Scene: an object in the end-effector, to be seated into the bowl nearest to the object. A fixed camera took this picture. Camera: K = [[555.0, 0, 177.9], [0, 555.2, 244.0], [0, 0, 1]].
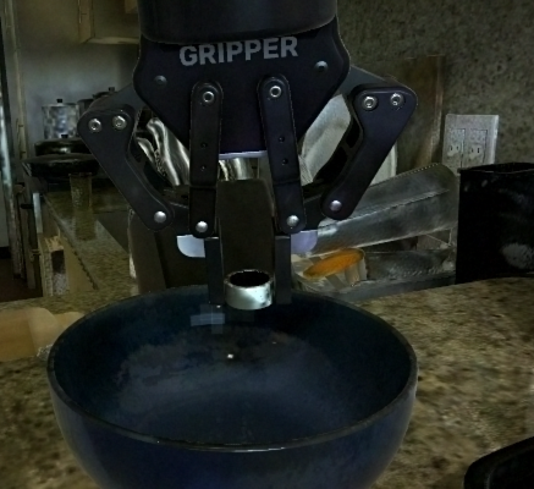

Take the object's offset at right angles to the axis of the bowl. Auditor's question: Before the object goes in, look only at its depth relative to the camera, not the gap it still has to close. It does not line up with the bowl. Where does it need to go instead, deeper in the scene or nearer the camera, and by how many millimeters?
Deeper in the scene, 3 mm

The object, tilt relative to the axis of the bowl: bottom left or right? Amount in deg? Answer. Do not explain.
2 degrees right

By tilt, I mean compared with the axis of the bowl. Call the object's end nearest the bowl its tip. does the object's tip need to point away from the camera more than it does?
no

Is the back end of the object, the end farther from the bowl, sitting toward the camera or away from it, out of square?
Toward the camera
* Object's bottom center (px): [250, 299]
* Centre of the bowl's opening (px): [226, 340]
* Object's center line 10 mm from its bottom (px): [249, 280]
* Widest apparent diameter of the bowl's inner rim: 358 px
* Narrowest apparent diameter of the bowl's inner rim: 157 px
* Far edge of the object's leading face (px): [249, 288]
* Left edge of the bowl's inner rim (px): [60, 338]
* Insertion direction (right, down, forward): [0.04, 0.97, 0.25]
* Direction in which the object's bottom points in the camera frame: [0.09, 0.94, 0.34]
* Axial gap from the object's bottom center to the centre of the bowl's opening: 23 mm
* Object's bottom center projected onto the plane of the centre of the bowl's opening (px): [250, 343]
